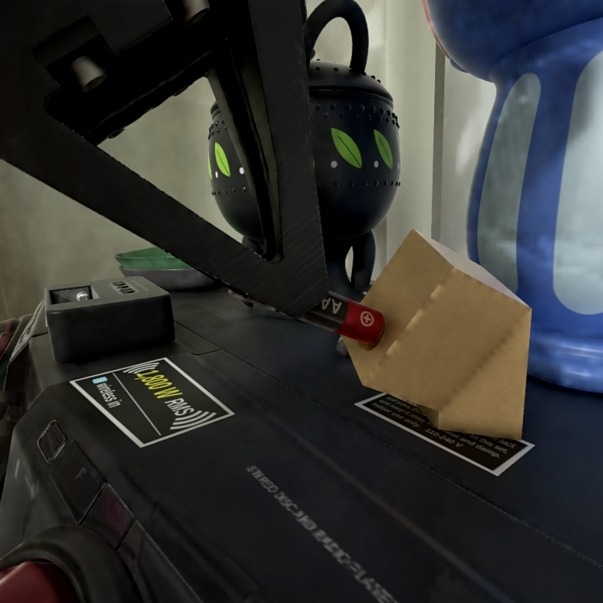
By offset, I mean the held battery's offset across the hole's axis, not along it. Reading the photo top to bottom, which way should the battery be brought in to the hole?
Toward the bottom
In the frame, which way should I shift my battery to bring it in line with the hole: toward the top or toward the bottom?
bottom
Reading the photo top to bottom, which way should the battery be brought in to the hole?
Toward the bottom
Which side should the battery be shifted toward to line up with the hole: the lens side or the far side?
the far side
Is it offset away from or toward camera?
Toward
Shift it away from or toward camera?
Away
